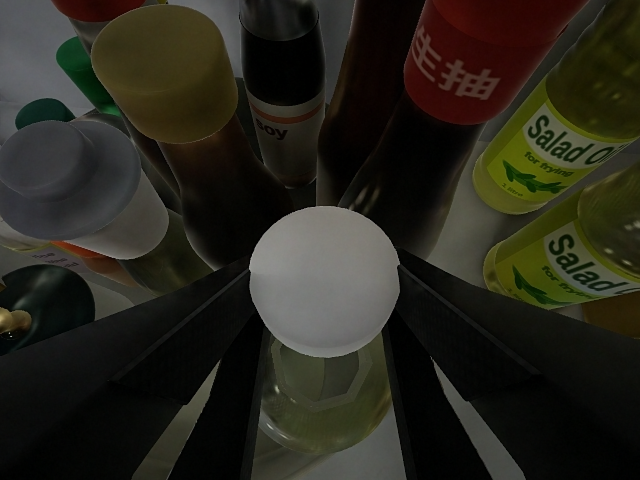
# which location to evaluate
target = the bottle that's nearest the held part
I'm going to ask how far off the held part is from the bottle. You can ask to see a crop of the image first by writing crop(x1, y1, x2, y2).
crop(170, 100, 550, 480)
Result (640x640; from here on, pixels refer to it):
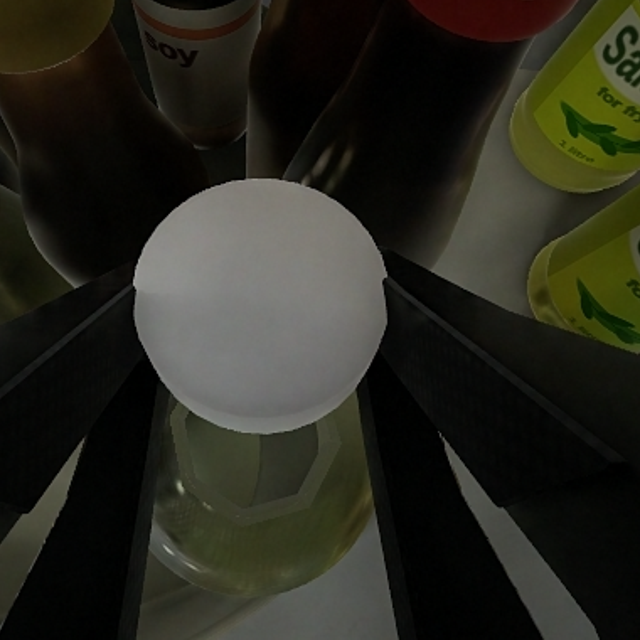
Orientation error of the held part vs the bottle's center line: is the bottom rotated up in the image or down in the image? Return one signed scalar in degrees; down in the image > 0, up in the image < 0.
+10
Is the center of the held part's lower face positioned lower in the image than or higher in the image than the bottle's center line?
Higher
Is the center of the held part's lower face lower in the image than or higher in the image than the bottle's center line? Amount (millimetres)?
Higher, 14.3 mm
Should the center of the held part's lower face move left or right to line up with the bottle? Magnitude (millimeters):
Left, 0.6 mm
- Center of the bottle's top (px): (254, 429)
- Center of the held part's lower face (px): (260, 316)
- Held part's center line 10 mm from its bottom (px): (260, 284)
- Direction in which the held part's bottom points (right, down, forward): [0.02, 0.52, 0.85]
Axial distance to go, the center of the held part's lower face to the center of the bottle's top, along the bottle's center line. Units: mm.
Hard to tell from nearly end-on: roughly 7 to 18 mm. A look from the side would settle it.
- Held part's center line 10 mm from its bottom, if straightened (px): (263, 297)
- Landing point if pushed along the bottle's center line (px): (258, 335)
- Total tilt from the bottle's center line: 10°
